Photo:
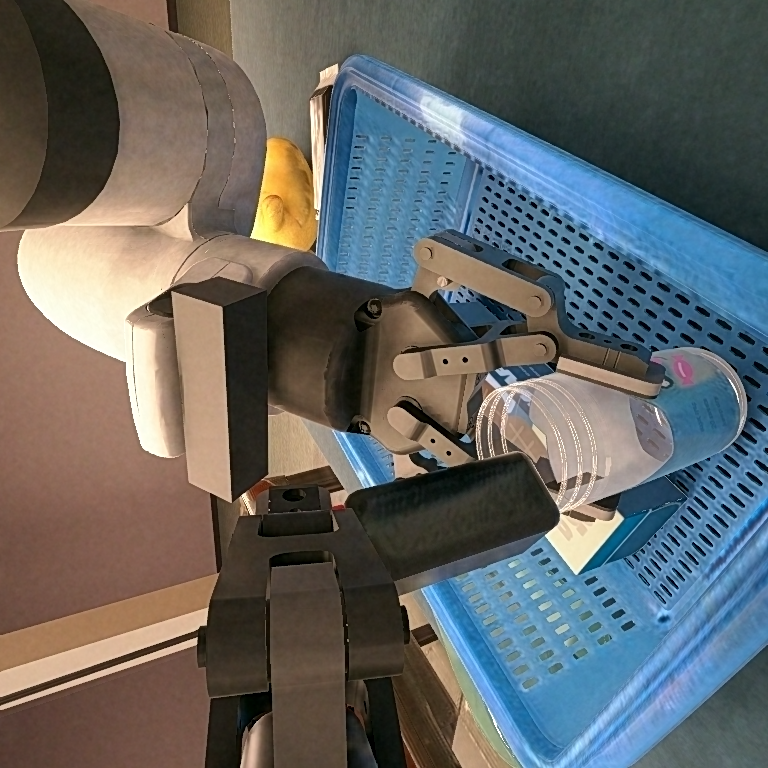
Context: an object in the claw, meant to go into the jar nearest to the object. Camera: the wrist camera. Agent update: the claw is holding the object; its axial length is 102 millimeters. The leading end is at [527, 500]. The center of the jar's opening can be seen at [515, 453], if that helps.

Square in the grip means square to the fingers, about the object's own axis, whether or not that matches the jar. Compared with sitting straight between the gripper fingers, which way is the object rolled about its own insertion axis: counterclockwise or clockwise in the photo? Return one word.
clockwise
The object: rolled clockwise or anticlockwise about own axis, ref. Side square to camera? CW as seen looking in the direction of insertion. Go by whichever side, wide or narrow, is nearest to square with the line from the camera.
anticlockwise
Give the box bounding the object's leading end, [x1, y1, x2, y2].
[493, 449, 566, 549]
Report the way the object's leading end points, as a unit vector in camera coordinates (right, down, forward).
[0.89, -0.14, 0.43]
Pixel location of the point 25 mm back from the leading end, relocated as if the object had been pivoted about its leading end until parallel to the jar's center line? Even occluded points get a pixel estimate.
[472, 517]
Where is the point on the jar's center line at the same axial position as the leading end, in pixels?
[510, 454]
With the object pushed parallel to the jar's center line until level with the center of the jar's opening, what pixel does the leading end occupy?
[532, 499]
